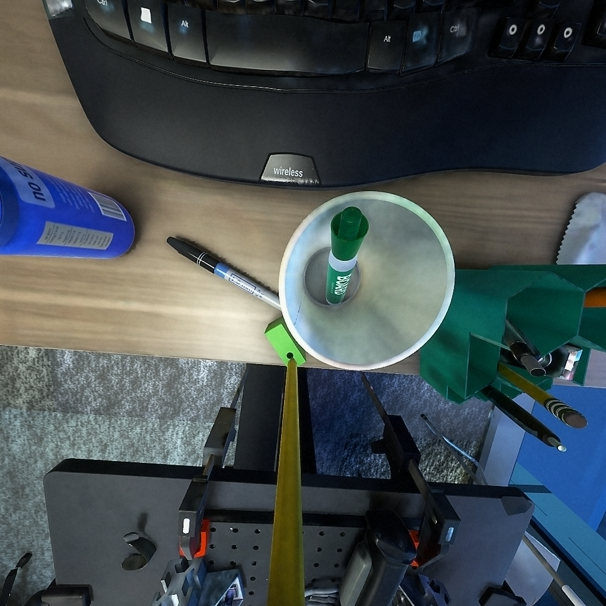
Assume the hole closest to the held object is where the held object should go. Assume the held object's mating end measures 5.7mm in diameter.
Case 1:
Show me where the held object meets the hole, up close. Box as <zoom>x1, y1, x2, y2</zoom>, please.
<zoom>250, 310, 350, 410</zoom>
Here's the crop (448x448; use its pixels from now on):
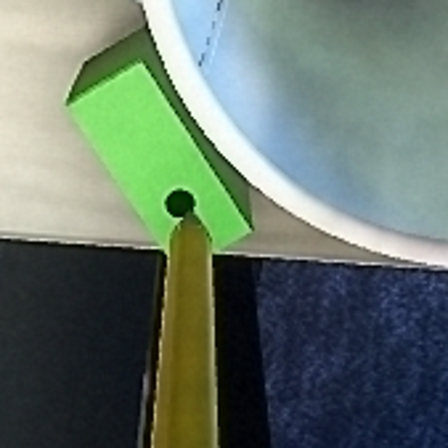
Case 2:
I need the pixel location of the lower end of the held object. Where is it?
(191, 208)
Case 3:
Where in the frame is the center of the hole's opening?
(180, 203)
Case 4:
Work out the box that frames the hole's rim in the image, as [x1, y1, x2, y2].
[165, 189, 195, 217]
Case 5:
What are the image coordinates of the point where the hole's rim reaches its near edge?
(180, 189)
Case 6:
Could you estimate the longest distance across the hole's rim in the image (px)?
30 px
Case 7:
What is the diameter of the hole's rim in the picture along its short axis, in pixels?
28 px
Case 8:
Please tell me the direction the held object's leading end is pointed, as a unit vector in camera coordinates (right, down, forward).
[-0.04, -0.09, 0.99]
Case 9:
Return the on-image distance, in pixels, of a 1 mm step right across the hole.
4.8
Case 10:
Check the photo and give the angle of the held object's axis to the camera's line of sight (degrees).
20°
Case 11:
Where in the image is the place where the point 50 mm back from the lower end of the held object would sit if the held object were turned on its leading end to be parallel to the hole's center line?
(185, 369)
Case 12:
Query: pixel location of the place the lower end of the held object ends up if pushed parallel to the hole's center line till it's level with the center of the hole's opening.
(192, 178)
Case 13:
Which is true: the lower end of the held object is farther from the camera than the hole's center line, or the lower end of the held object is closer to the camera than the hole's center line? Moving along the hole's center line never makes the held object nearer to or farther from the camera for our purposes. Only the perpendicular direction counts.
Closer
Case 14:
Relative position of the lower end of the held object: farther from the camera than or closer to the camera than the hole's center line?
Closer
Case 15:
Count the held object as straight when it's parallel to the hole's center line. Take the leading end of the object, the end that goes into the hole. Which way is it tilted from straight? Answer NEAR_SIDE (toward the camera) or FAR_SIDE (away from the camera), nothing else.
FAR_SIDE
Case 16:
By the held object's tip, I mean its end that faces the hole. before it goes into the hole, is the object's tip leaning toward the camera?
no
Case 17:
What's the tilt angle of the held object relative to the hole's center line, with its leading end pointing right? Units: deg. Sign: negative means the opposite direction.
0
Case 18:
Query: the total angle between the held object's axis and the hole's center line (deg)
5°
